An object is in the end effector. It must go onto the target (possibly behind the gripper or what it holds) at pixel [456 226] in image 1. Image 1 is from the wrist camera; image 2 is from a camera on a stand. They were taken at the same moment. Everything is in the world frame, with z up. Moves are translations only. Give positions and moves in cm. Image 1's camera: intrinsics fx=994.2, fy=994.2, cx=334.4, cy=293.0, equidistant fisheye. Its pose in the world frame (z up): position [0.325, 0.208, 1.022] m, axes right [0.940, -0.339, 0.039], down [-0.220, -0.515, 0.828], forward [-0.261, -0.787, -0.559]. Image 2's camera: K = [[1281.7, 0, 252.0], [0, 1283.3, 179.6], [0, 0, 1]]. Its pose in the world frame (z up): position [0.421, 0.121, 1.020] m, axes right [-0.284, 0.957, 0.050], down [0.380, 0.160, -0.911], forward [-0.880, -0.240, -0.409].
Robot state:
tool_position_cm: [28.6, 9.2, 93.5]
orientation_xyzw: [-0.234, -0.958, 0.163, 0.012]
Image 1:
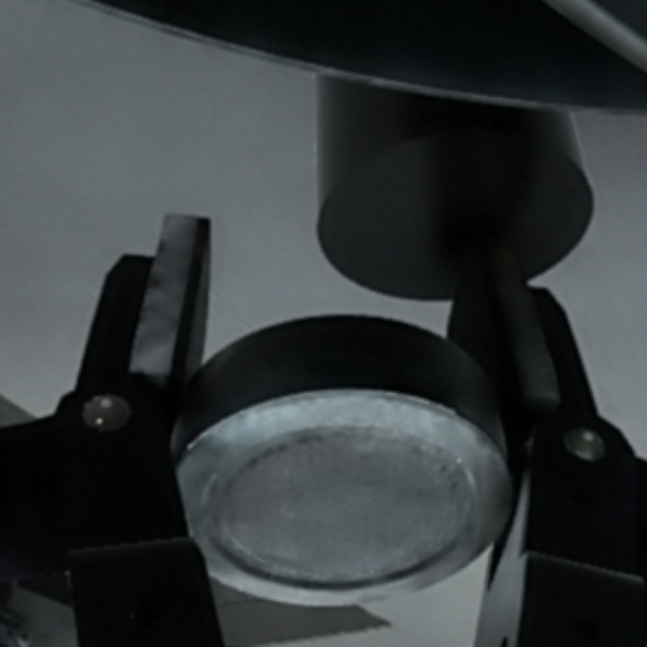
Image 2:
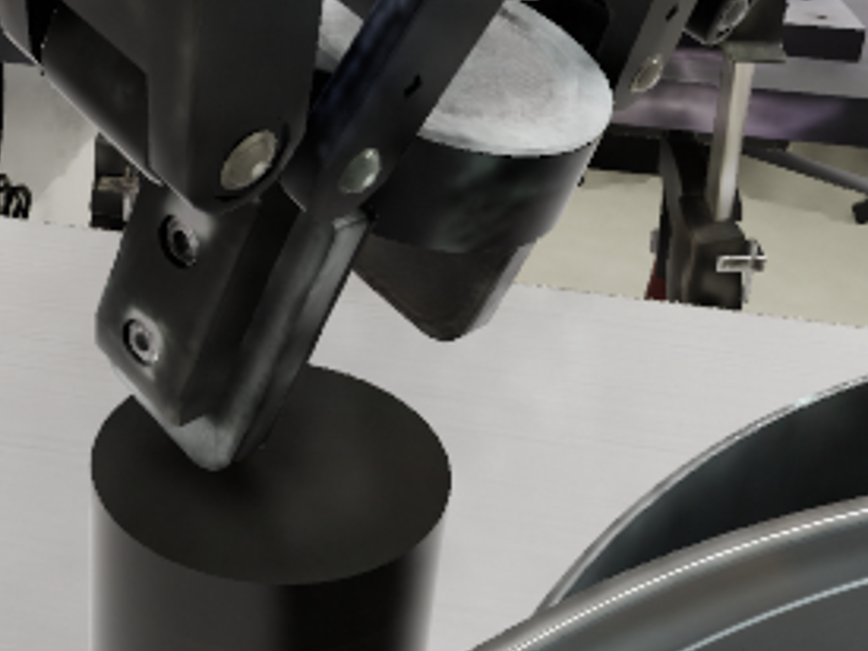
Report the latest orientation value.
[-0.234, -0.958, 0.163, 0.012]
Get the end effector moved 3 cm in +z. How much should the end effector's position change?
[0.0, 0.0, 3.0]
